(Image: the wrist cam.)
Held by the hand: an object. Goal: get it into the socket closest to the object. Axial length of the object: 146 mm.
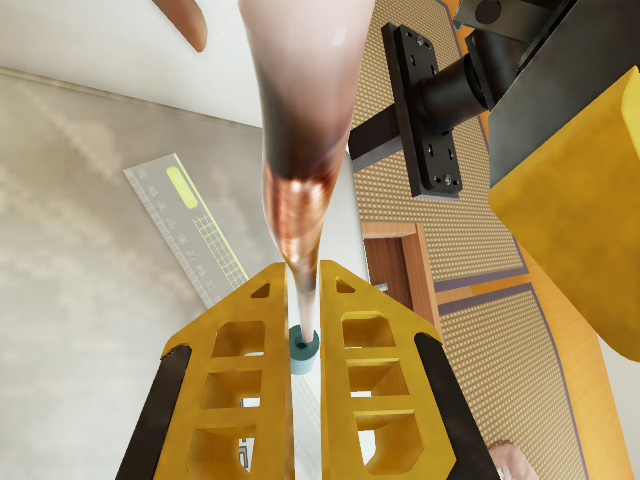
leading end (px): [307, 338]
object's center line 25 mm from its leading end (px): [309, 322]
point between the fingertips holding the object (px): [302, 265]
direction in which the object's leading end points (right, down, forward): [-0.06, 0.50, 0.87]
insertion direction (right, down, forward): [-0.07, 0.50, 0.86]
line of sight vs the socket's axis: 14°
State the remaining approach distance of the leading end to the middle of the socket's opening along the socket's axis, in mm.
Unclear from nearly end-on: about 0 to 7 mm. A look from the side would settle it.
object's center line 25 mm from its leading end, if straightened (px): [310, 322]
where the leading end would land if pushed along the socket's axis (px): [307, 339]
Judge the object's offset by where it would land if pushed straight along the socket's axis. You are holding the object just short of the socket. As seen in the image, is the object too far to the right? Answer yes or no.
Yes
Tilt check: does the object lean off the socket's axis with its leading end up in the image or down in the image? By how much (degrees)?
0°
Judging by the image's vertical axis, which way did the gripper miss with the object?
Up
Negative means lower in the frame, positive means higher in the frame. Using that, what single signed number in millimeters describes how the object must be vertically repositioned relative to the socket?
-1 mm
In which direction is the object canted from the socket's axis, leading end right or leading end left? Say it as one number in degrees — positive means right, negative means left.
1
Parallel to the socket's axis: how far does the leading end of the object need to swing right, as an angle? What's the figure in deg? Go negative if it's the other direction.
-1
